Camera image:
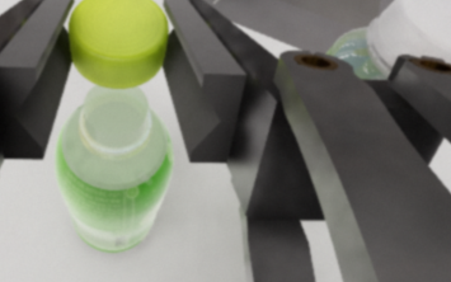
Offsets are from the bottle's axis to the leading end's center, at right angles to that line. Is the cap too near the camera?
No
